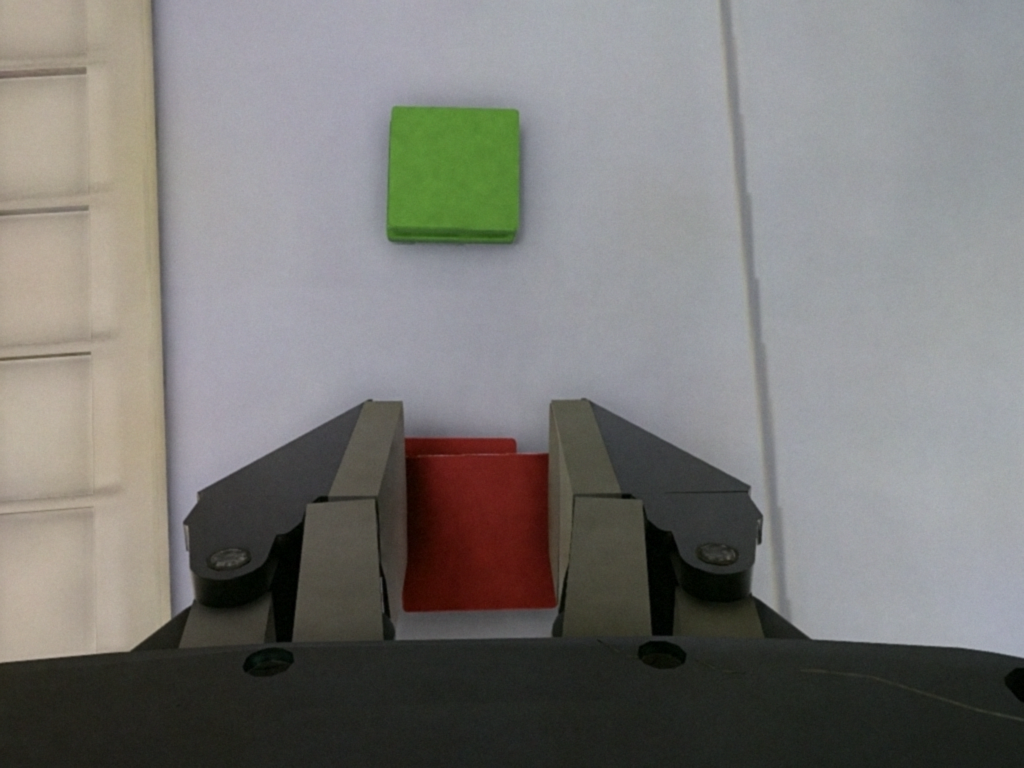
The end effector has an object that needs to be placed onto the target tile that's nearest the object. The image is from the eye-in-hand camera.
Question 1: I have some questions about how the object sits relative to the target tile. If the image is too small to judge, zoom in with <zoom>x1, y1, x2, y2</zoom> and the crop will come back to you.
<zoom>300, 330, 670, 700</zoom>
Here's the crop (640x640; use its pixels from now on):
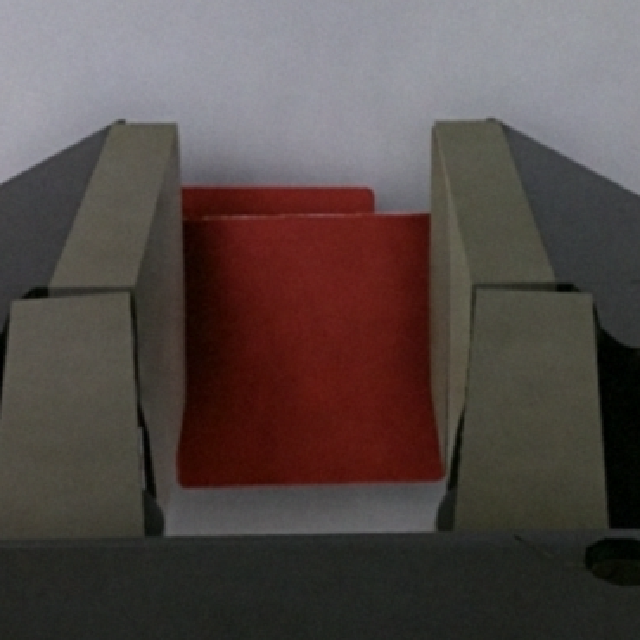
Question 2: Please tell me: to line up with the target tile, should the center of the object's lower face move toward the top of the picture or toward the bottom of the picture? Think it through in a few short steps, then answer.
Lower end at (309, 346), target tile at (257, 303)
Gap along the axis ≈ 17.7 mm
Pushed straight on, it lands at (308, 349)
Its miss has a component of 45.9 px toward the bottom of the picture
Scale that way ≈ 9.25 px/mm
Offset = 45.9 / 9.25 = 5.0 mm
Final answer: up
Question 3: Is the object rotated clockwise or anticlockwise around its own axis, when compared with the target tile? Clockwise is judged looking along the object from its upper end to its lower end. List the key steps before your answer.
Across its lower end, its midline runs from (177, 350) to (440, 343)
Matched to the target tile, that would run from (177, 346) to (440, 347)
So it's rolled about 2° anticlockwise
Final answer: anticlockwise
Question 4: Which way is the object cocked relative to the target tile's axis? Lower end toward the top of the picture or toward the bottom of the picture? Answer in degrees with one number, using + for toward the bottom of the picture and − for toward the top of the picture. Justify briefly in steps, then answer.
Lower end at (309, 346)
10 mm back along its center line: (308, 358)
If it were straight, that would be at (309, 345)
The difference has a component of 13.2 px toward the bottom of the picture
At about 11.08 px/mm, that's 13.2 / 11.08 = 1.2 mm
Its upper end leans asin(1.2 / 10) = 7° that way, so its lower end points toward the top of the picture
Final answer: -7
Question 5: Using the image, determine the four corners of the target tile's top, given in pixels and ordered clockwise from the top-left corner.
(141, 184), (375, 185), (375, 424), (135, 424)
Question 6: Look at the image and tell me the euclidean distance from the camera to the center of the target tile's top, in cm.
17.3 cm
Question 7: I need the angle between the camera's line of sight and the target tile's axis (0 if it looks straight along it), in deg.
3
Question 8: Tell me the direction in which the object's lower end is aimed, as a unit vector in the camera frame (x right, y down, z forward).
[-0.03, 0.05, 1.00]
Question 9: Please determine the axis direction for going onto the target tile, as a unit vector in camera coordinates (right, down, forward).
[-0.04, 0.17, 0.98]
